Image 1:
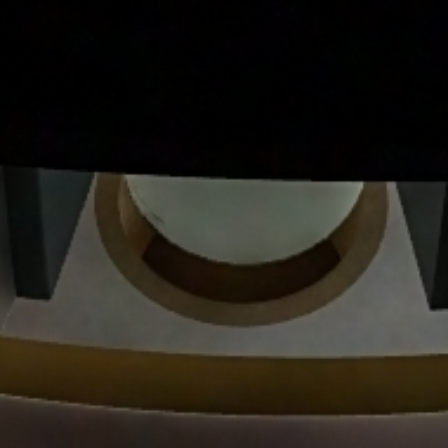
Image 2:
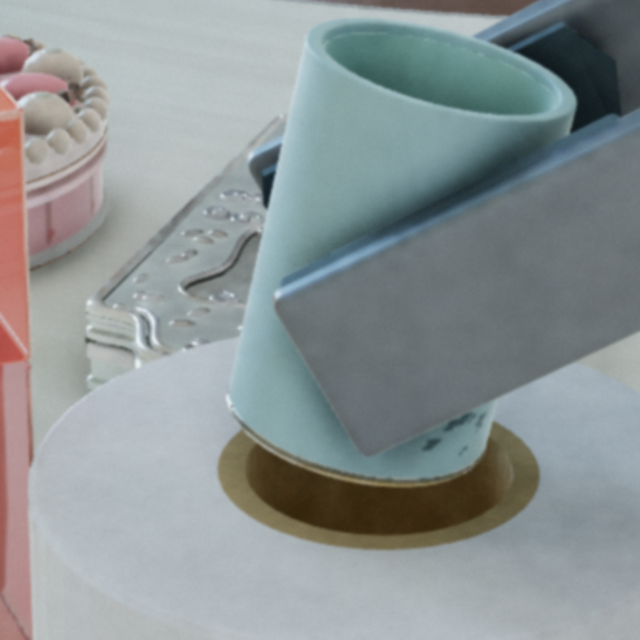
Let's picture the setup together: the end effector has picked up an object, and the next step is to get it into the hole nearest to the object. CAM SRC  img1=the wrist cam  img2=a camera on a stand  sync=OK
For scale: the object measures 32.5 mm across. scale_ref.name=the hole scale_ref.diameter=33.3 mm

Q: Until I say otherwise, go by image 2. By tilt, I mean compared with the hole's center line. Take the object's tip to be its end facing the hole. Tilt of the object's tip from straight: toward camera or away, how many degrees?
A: Toward, 2°
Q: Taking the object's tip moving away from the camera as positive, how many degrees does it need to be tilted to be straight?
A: 2°
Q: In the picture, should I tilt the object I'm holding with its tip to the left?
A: No
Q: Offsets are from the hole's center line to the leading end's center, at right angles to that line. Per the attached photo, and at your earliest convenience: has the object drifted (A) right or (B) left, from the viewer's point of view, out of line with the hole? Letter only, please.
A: B
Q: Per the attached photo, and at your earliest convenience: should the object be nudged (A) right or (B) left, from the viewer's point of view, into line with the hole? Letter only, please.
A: A
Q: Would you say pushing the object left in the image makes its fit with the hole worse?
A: Yes
